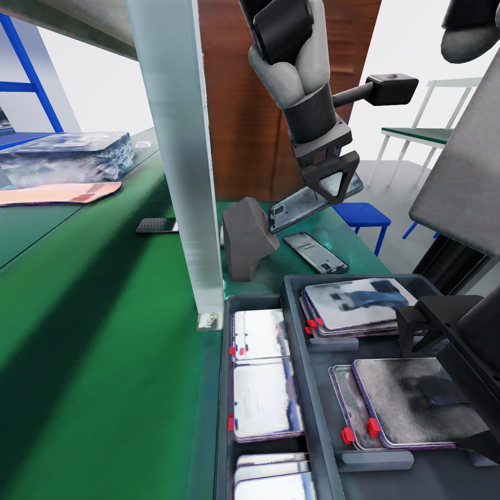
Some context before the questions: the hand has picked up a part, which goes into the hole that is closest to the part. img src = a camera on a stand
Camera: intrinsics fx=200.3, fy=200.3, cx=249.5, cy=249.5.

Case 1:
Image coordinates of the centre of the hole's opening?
(264,222)
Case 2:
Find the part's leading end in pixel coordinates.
(268,220)
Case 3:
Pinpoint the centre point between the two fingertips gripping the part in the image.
(331,189)
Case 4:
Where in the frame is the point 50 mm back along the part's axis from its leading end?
(291,208)
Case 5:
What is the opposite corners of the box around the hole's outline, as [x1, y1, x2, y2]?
[261, 210, 268, 236]
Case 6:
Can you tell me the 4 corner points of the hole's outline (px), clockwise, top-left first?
(261,210), (264,215), (268,236), (264,231)
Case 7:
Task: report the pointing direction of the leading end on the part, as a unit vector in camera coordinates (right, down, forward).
[-0.79, 0.38, 0.48]
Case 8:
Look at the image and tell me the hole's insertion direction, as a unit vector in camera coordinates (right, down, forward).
[-0.83, 0.45, 0.33]
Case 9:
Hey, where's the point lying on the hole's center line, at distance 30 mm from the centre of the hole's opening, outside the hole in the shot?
(278,214)
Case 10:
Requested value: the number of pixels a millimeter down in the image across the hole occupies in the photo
0.5
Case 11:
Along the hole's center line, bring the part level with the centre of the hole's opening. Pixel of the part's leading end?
(265,223)
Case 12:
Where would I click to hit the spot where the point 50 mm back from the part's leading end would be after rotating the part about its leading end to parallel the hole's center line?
(292,207)
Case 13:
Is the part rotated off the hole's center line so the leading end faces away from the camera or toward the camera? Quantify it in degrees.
Away, 9°
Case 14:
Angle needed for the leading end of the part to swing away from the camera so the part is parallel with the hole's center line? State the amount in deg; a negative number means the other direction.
-9
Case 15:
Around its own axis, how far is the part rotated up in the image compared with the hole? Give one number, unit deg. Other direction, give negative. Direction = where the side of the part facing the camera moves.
-8
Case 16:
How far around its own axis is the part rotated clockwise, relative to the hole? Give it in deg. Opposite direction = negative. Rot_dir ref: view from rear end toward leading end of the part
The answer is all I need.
-8
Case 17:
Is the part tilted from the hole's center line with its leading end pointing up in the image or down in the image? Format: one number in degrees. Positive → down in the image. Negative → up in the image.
-2
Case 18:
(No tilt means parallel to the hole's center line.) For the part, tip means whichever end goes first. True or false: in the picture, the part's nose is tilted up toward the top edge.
True
